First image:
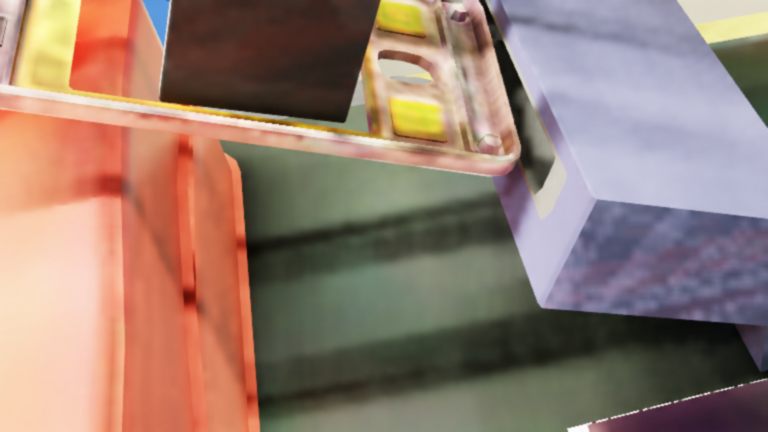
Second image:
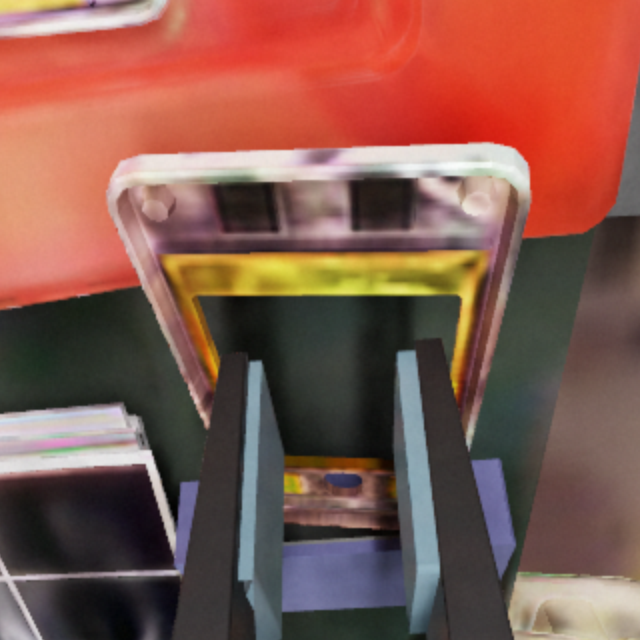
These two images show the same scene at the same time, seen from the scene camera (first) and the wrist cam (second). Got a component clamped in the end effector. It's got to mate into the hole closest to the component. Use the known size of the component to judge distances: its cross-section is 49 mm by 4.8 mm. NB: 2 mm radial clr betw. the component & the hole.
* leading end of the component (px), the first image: [496, 80]
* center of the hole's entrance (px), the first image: [507, 88]
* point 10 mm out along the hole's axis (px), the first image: [456, 80]
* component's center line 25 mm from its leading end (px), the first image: [366, 59]
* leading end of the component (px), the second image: [346, 518]
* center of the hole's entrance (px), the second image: [338, 522]
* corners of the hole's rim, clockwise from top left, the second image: [234, 513], [445, 498], [450, 531], [232, 545]
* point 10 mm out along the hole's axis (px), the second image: [335, 504]
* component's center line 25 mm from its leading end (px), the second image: [341, 468]
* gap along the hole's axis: 0.0014 m
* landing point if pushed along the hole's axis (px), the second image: [347, 521]
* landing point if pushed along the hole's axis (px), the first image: [504, 82]

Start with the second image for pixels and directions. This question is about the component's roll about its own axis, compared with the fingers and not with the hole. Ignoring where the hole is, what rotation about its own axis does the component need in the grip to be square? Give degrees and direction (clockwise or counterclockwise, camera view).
6° counterclockwise

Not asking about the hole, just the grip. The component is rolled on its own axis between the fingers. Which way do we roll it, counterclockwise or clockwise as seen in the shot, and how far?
Counterclockwise, 6°

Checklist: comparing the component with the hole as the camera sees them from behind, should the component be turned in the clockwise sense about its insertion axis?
No

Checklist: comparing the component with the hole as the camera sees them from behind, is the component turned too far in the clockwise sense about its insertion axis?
Yes

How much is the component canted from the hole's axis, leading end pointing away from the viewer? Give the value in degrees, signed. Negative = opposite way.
1

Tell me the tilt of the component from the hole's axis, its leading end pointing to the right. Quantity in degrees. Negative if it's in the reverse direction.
-1

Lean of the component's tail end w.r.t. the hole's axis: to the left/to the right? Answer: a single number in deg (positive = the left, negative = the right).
-1

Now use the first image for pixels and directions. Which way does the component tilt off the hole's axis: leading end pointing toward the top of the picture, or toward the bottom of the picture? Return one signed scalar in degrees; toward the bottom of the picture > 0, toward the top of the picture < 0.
1
